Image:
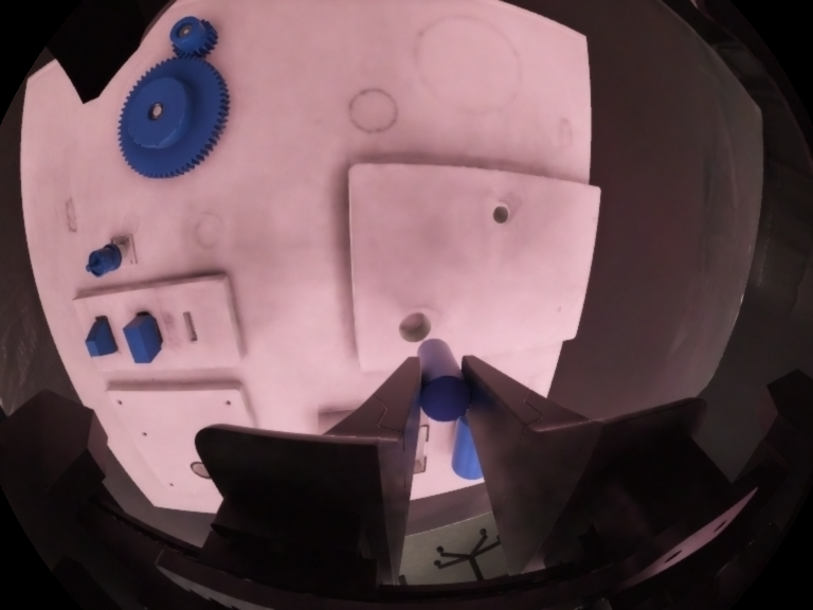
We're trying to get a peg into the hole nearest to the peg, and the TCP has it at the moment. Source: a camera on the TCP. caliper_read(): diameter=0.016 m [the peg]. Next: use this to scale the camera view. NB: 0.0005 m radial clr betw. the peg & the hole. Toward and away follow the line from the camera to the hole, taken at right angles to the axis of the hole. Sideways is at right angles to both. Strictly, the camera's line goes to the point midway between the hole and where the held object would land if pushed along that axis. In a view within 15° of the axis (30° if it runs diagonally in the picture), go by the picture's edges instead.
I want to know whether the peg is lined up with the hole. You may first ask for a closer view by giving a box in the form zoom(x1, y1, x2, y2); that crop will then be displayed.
zoom(350, 300, 520, 470)
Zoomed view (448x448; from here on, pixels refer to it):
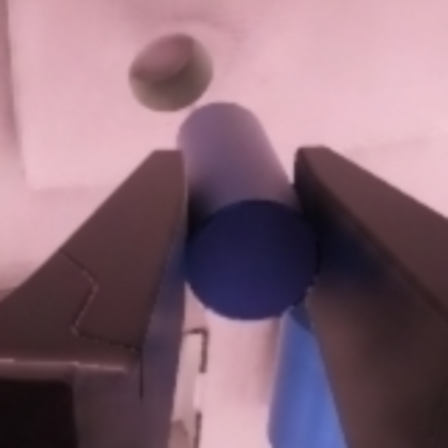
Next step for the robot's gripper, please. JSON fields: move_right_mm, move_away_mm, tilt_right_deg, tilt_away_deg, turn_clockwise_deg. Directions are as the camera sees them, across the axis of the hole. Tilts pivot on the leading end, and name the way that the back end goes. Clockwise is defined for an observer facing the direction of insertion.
{"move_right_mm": -1.0, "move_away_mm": -3.1, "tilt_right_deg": 5, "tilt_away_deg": 21, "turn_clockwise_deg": 0}
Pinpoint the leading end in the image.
(221, 145)
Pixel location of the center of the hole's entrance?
(171, 74)
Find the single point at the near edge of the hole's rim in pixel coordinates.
(151, 41)
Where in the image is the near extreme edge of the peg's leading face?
(199, 106)
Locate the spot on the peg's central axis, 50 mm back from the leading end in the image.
(253, 264)
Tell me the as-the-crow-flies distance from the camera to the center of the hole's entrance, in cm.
16.0 cm
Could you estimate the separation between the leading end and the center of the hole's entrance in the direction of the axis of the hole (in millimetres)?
24.2 mm
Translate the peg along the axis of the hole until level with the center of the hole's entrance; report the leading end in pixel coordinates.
(182, 83)
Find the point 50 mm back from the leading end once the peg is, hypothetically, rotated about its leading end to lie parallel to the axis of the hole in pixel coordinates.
(342, 343)
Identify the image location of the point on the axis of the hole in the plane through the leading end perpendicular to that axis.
(208, 135)
